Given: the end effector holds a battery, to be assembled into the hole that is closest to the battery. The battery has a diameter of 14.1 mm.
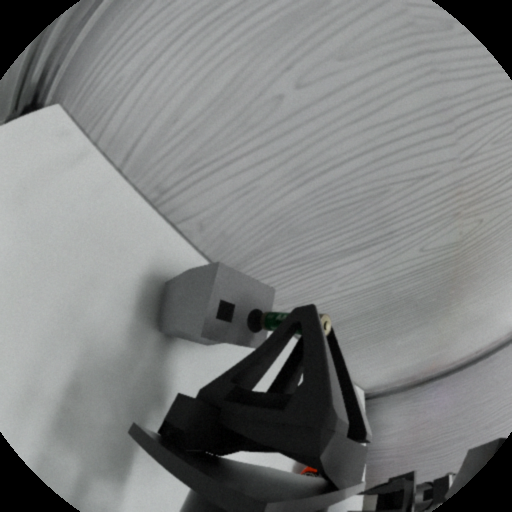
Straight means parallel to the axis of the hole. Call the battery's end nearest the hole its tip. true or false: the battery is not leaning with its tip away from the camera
false

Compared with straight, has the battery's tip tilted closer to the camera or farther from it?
Farther from the camera.

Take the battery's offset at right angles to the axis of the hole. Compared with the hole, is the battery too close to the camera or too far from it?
Too far

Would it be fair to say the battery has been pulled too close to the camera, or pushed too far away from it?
pushed

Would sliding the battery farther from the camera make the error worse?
Yes
